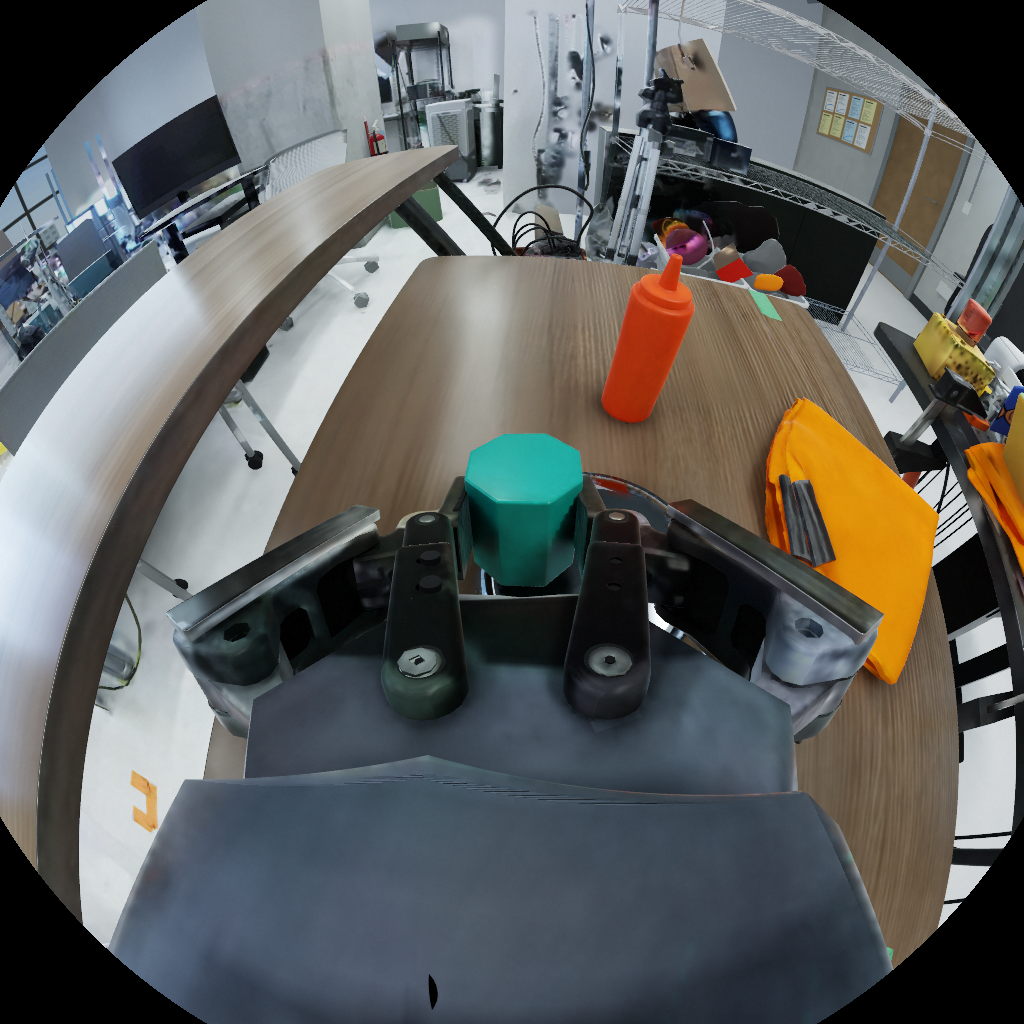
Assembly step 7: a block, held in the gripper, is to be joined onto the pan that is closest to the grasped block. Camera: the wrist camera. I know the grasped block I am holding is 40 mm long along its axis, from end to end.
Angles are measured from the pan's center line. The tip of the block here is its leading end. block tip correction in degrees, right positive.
-4

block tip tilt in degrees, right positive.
4

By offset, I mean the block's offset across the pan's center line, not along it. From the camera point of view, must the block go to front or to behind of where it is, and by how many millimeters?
To behind, 8 mm

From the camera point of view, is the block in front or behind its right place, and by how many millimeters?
In front, 8 mm

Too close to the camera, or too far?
Too close.

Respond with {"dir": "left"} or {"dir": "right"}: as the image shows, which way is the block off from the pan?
{"dir": "left"}

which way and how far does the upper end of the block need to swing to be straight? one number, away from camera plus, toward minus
-15°
